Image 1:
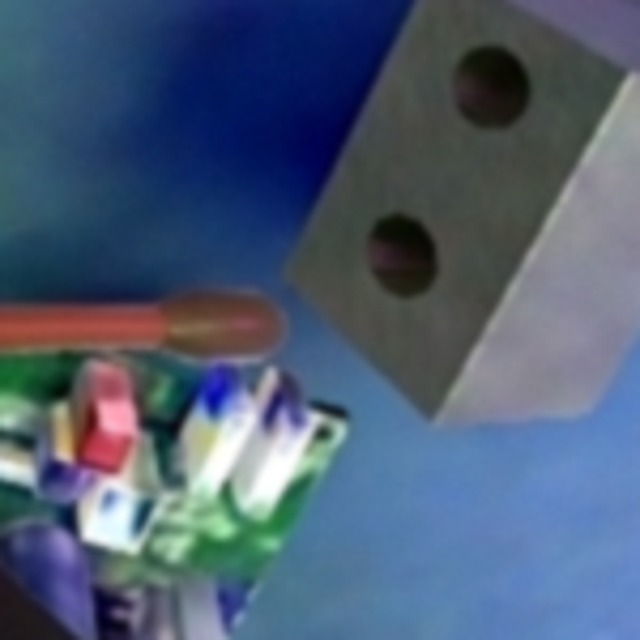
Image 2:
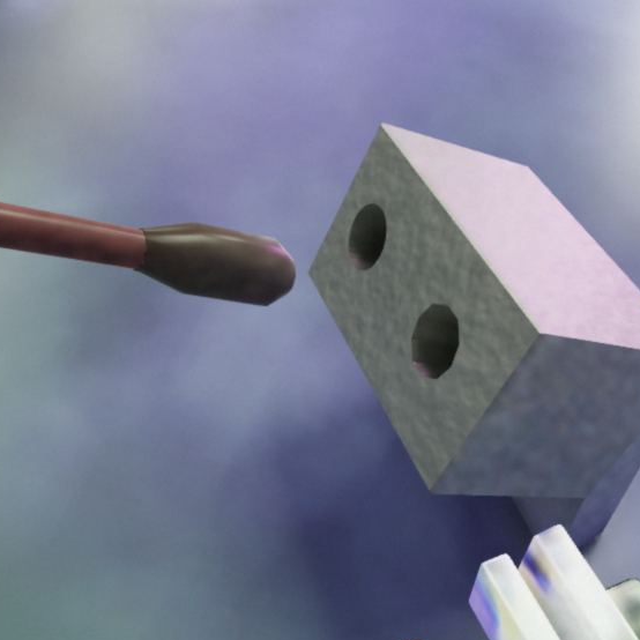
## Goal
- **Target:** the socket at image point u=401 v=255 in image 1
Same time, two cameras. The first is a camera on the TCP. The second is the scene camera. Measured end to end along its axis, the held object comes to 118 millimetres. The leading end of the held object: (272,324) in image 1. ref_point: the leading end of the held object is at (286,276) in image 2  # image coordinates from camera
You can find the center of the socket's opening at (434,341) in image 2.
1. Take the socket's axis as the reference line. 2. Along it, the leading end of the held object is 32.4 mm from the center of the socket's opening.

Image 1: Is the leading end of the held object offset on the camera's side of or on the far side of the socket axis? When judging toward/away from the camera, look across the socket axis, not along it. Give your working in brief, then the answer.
Image 1: leading end at (272,324), socket at (401,255)
Image 2: leading end at (286,276), socket at (434,341)
Let g be the gap along the axis, d the offset away from image 1's camera, and s the offset downward in image 1
s ≈ 8.9 mm
In image 1 it looks 16.3 mm out along the axis: 0.63 g + 0.78 d - 0.03 s = 16.3
In image 2 it looks 20.2 mm out along the axis: 0.79 g - 0.05 d - 0.62 s = 20.2
Solving: g = 32.3 mm, d = -4.8 mm
Answer: Camera's side

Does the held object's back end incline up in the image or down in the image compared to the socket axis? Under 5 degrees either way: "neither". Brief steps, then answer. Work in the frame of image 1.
Leading end at (272,324)
30 mm back along its center line: (91,327)
If it were straight, that would be at (91,330)
The difference has a component of 2.3 px up in the image
At about 8.77 px/mm, that's 2.3 / 8.77 = 0.3 mm
Its back end leans asin(0.3 / 30) = 1° that way, so its leading end points down in the image
Answer: neither
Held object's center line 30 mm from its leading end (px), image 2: (52,234)
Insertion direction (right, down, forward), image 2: [0.83, 0.05, 0.56]
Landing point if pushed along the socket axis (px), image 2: (474,309)
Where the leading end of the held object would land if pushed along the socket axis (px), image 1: (439,320)
